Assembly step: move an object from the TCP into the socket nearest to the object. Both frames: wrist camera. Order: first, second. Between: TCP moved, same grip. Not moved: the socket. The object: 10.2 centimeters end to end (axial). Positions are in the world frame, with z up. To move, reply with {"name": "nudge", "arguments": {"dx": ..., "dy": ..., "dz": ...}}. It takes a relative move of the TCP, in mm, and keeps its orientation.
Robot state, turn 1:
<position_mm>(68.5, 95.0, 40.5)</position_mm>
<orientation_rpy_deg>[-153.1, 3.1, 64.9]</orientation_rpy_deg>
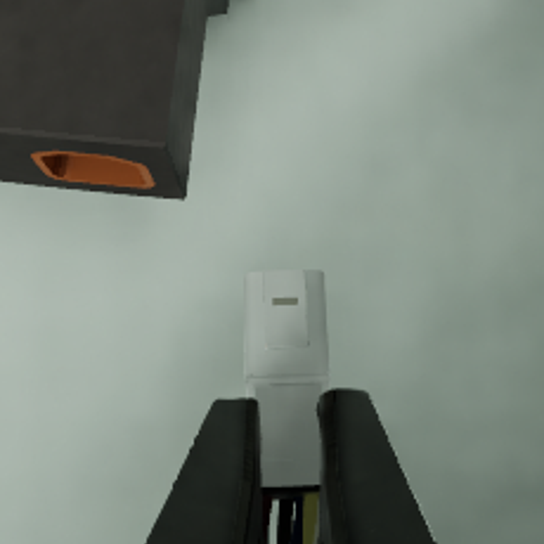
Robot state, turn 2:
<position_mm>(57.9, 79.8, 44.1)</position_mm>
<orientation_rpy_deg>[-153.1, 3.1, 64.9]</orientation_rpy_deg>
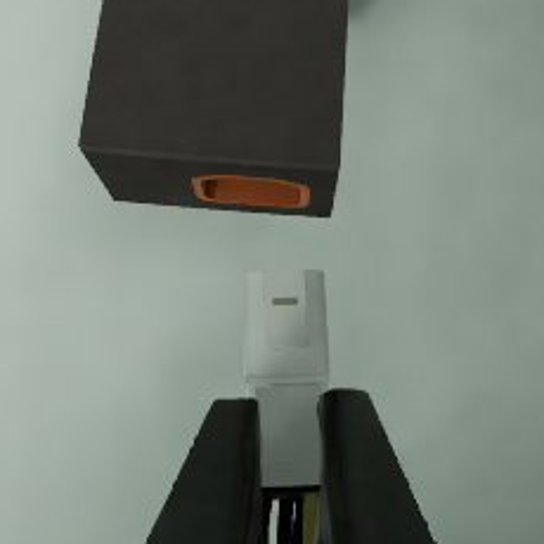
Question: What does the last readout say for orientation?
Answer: [-153.1, 3.1, 64.9]
